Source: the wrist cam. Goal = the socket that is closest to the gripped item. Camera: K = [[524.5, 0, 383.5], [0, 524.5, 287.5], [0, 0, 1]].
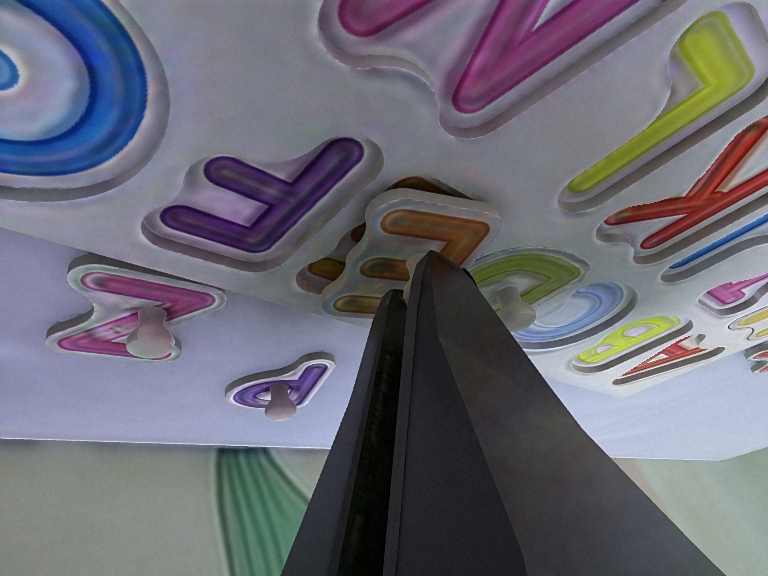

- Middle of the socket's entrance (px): (393,253)
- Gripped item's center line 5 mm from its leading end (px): (407,277)
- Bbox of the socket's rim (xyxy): [297, 177, 495, 308]
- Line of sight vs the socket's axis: 55°
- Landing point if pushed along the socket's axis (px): (401,252)

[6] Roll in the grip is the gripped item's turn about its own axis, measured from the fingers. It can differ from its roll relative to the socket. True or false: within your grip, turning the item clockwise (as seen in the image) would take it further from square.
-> False

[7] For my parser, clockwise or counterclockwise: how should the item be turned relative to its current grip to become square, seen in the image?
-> clockwise

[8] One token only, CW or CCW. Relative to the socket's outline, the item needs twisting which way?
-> CW

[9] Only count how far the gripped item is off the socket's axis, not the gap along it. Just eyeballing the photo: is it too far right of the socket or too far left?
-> It's too far right.

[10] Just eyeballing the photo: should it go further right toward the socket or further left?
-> It should go further left.

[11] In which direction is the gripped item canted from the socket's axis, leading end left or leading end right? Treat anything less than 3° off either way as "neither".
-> neither

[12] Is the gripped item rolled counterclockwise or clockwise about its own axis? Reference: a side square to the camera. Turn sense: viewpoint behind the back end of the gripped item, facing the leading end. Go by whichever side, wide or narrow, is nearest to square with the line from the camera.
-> Clockwise
